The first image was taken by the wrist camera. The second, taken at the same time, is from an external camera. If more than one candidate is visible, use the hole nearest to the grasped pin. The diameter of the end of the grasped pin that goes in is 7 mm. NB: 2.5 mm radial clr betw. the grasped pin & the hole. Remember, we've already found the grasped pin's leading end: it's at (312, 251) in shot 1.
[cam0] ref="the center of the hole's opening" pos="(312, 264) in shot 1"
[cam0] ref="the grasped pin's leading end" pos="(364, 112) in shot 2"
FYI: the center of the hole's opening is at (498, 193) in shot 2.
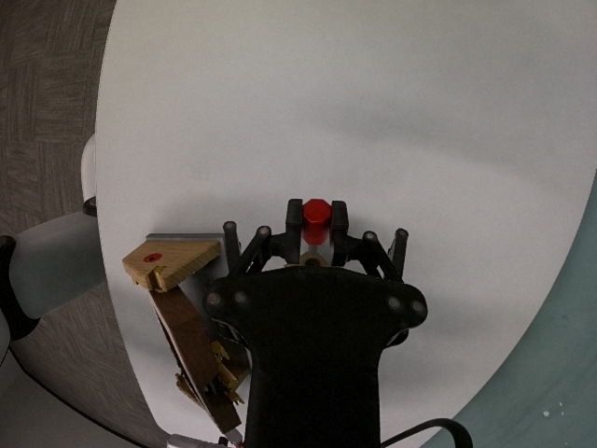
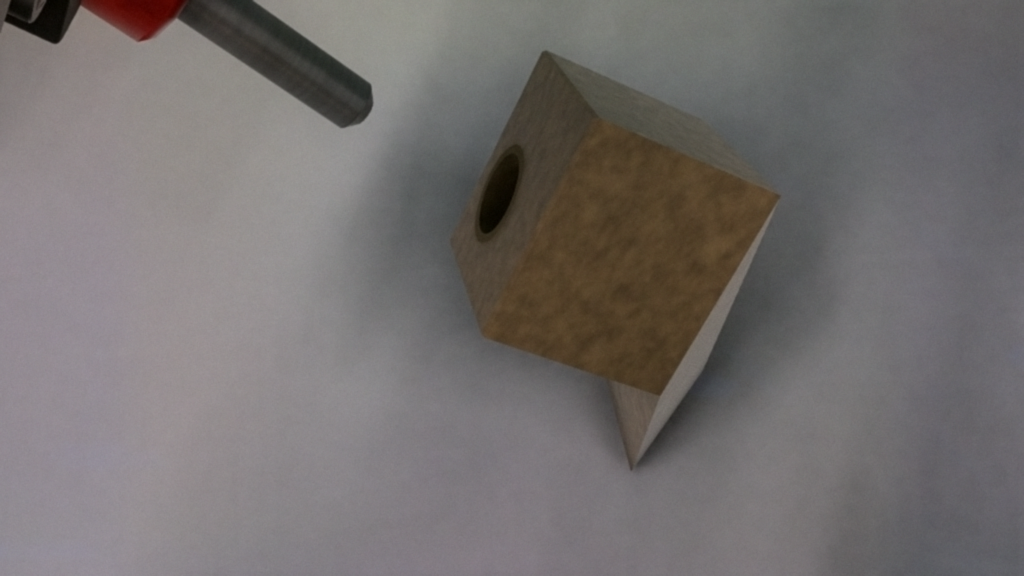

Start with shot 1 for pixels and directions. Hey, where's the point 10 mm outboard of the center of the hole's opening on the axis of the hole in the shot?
(312, 256)

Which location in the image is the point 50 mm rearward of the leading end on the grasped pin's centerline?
(316, 214)

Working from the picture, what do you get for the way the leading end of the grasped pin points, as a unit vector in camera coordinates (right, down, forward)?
[0.00, 0.49, 0.87]

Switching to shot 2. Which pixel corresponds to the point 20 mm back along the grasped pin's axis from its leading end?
(234, 22)

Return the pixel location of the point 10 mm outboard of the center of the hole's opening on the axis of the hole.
(434, 168)

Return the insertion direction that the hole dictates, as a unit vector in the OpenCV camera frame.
[0.88, 0.31, 0.36]

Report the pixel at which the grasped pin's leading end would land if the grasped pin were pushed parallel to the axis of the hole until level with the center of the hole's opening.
(515, 171)

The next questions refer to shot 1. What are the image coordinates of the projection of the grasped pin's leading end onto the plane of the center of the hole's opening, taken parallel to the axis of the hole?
(313, 269)

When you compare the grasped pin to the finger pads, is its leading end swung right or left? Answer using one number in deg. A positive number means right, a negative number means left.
0

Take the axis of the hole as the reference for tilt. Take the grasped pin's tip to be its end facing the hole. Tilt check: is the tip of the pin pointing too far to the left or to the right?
left

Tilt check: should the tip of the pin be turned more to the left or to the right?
right

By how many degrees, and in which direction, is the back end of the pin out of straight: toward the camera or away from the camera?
15°, toward the camera

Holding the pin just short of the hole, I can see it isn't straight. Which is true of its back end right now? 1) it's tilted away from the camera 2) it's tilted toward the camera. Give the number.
2

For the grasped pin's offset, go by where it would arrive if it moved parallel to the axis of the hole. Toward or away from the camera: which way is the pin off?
Toward the camera

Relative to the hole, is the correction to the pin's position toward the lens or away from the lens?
Away from the lens
